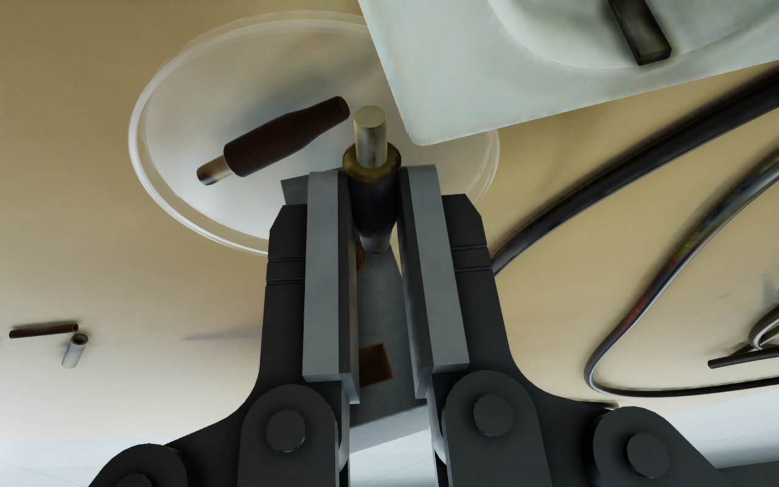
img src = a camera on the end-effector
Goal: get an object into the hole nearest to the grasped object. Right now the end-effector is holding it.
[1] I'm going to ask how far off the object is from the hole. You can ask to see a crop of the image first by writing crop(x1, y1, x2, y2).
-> crop(230, 110, 440, 320)
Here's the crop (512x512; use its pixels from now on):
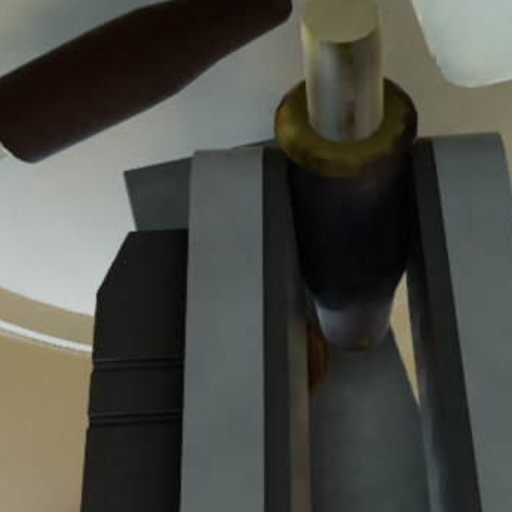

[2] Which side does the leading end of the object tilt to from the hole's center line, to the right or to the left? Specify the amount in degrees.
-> Right, 1°

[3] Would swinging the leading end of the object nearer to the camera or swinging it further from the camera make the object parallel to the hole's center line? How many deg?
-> Further, 2°

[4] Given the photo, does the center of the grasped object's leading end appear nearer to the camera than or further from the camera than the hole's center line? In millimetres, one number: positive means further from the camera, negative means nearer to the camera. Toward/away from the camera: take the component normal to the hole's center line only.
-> -1.9

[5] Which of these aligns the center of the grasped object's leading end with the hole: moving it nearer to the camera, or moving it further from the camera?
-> Further
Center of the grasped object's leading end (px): (355, 325)
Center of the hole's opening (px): (267, 359)
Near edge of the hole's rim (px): (270, 409)
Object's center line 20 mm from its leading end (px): (349, 189)
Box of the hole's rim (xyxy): [212, 312, 322, 409]
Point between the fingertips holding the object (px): (354, 284)
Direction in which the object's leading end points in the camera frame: [0.00, 0.53, 0.85]
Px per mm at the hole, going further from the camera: 8.9
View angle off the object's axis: 32°
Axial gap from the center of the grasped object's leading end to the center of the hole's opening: 8.7 mm
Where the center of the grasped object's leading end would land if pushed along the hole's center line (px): (355, 369)
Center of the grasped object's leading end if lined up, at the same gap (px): (261, 314)
